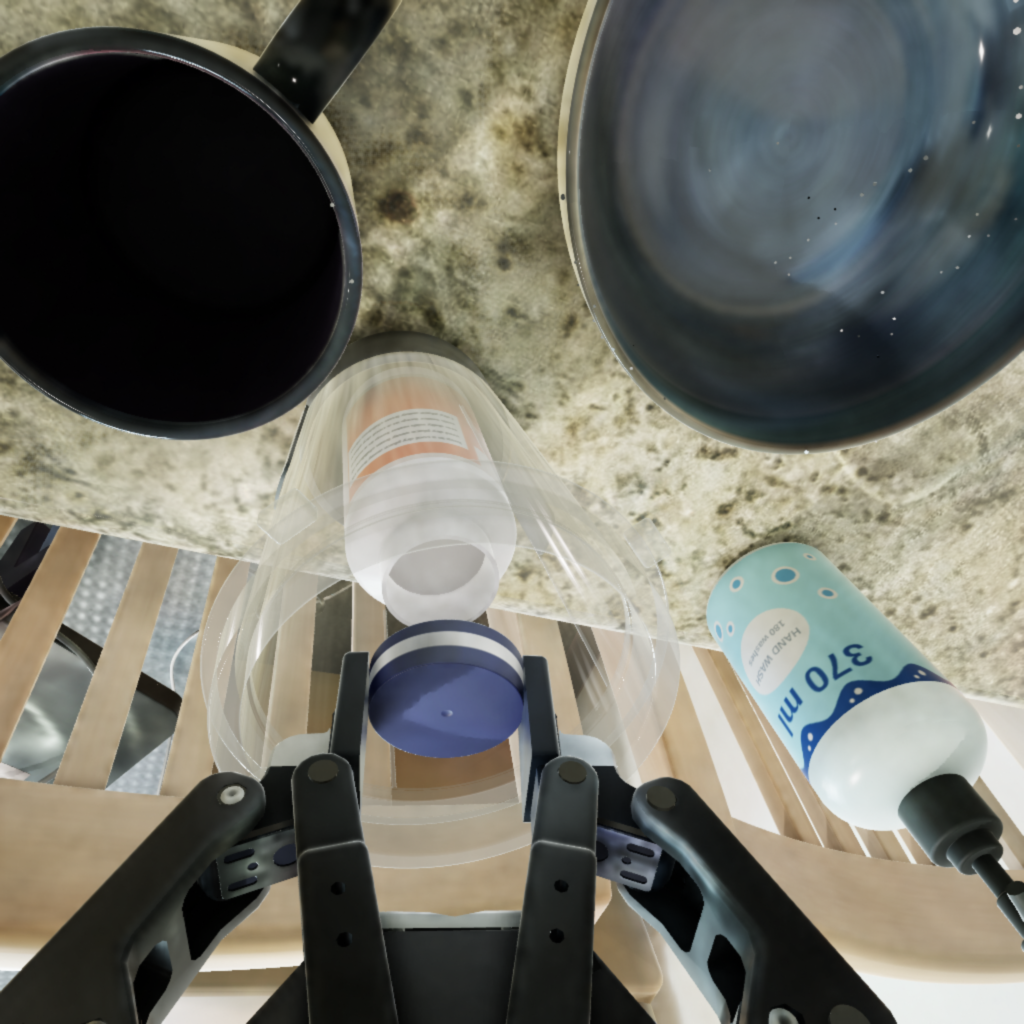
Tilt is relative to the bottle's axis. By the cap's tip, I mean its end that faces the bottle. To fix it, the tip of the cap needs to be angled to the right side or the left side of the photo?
It needs to be angled to the left side.

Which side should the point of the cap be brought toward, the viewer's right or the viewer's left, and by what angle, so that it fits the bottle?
The viewer's left, 9°

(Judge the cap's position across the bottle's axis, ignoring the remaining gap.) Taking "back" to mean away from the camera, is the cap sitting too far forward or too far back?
too far back

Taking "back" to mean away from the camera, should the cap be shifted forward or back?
forward

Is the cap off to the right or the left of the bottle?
It's off to the left.

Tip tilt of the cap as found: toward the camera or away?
As found, the tip is tilted 7° toward the camera.

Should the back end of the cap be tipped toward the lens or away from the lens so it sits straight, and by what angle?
Toward the lens, 7°
